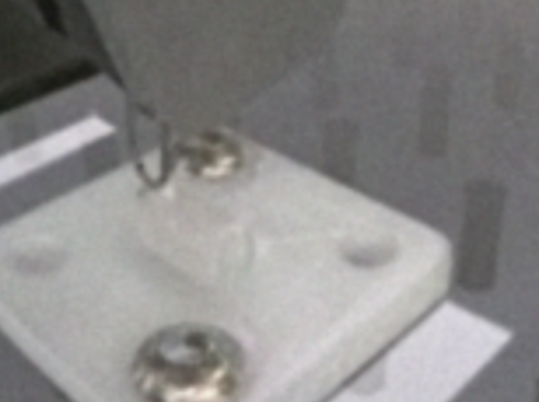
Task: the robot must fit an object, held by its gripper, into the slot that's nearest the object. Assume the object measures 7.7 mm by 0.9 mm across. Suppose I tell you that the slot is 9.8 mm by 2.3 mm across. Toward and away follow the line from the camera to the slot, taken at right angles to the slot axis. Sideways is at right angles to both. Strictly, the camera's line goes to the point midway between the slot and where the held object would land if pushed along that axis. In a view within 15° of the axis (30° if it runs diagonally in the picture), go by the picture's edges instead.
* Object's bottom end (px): (149, 187)
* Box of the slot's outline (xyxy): [156, 179, 235, 226]
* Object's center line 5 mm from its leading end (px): (147, 141)
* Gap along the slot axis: 3.1 mm
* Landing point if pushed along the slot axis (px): (152, 213)
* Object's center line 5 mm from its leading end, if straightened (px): (144, 142)
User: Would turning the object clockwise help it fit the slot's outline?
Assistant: No.
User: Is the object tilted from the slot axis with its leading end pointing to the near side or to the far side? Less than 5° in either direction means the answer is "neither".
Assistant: neither
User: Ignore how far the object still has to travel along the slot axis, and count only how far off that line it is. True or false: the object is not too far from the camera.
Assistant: True
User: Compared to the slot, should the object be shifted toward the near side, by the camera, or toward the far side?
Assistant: Toward the far side, 1.2 mm.
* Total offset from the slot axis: 4.5 mm
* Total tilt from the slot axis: 4.6°
